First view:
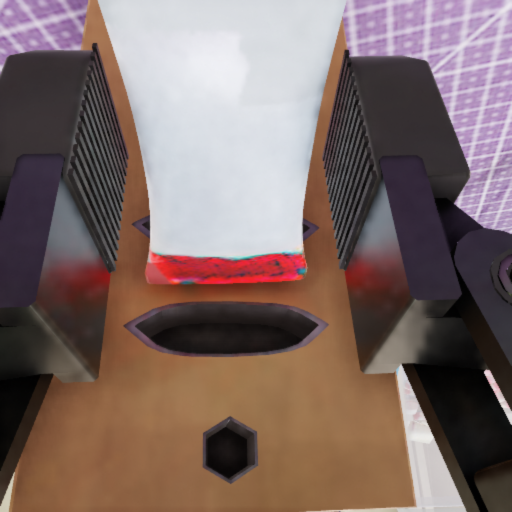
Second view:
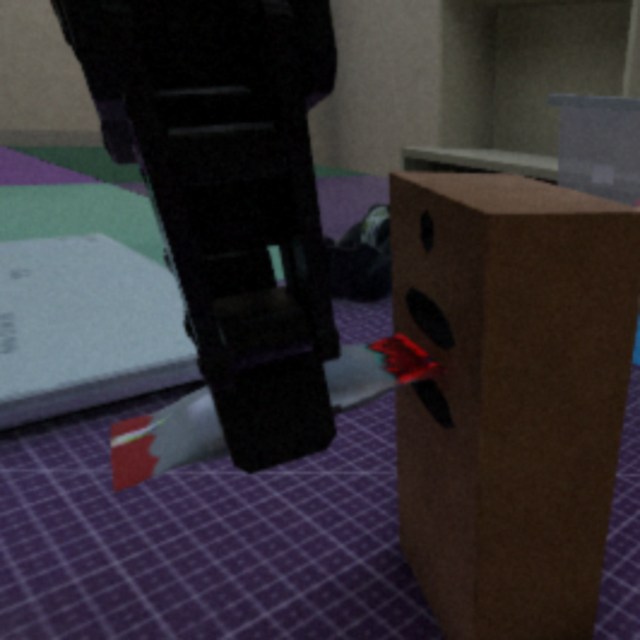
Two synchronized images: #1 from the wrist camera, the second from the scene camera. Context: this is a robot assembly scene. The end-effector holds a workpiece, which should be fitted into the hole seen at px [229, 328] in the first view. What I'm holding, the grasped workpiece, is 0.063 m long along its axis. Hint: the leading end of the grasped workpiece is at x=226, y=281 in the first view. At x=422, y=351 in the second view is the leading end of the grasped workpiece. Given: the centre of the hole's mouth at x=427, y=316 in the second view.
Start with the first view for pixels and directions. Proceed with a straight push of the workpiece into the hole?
Not yet. Tilt the workpiece's tail end 6° to the right and 10° toward the viewer, pivoting on its leading end. Shift the workpiece 2.0 mm to the right and 7.9 mm toward the viewer. Then push it straight in.
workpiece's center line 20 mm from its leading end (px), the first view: x=225, y=205
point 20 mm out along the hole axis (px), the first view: x=239, y=286
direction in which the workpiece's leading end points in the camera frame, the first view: [-0.04, 0.58, 0.81]
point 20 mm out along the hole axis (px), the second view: x=337, y=325
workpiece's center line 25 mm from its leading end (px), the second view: x=314, y=388
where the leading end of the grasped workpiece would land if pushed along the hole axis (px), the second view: x=428, y=350
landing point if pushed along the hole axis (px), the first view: x=226, y=283
